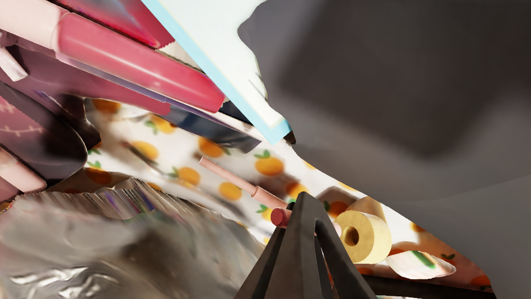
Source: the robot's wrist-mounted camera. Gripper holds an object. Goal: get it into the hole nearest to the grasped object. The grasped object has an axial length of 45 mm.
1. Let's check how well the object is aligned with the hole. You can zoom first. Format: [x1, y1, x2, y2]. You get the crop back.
[280, 199, 380, 299]
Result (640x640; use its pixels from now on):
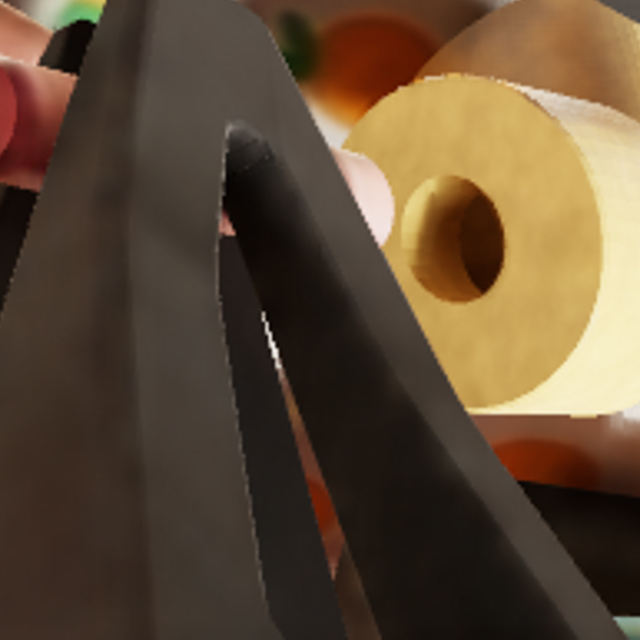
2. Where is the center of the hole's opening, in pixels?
[452, 238]
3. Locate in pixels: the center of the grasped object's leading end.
[351, 206]
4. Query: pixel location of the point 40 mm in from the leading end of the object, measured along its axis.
[29, 125]
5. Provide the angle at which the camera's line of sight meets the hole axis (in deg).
31 deg
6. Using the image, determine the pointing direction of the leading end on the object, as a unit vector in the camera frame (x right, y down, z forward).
[0.72, 0.32, 0.61]
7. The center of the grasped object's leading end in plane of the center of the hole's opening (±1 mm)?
no
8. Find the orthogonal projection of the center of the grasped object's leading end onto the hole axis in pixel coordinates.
[325, 221]
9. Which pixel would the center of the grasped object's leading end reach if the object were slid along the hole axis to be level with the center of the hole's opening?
[477, 224]
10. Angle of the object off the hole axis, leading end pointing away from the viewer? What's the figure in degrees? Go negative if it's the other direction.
-1
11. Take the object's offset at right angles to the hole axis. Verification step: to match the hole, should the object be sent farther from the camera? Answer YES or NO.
YES
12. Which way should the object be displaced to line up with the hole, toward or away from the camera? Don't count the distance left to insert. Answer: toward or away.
away
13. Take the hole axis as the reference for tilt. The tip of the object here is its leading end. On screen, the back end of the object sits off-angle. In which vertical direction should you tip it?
Down
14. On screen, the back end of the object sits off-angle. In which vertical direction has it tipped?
Up
